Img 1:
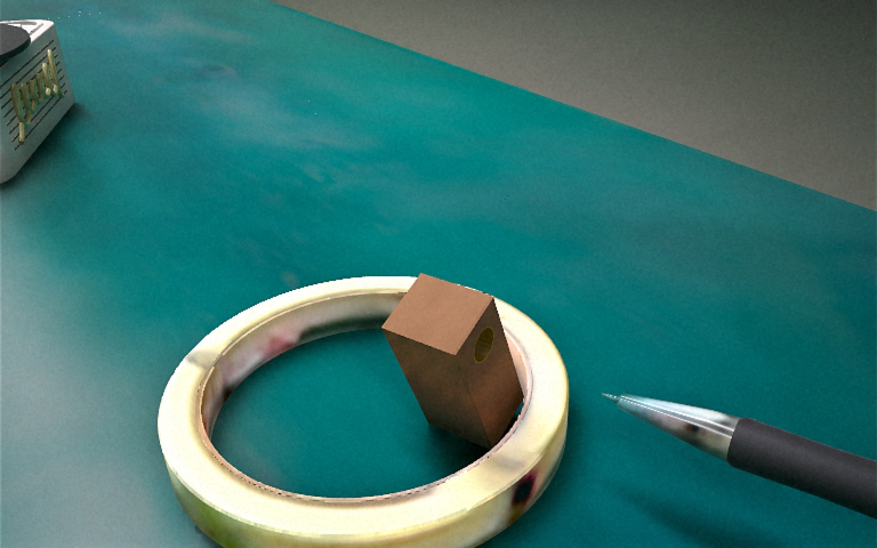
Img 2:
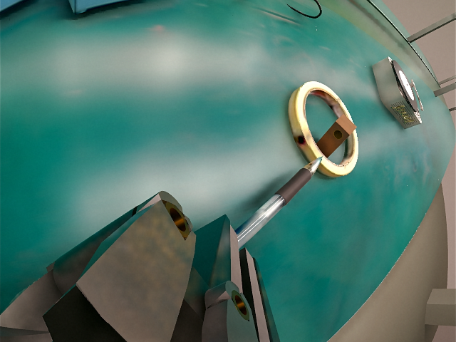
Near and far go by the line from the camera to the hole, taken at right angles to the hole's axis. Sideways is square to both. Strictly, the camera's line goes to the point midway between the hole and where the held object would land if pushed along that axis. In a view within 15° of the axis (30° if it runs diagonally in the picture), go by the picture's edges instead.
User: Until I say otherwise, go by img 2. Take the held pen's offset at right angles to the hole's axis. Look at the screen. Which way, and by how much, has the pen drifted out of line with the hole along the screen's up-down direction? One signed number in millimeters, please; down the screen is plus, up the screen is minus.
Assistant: +3.0 mm
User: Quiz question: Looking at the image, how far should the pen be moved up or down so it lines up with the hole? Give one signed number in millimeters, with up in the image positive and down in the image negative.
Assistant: +3.0 mm
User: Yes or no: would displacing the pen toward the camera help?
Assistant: Yes
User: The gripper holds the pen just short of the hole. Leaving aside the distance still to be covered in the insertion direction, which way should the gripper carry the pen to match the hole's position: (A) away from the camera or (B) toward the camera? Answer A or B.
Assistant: B
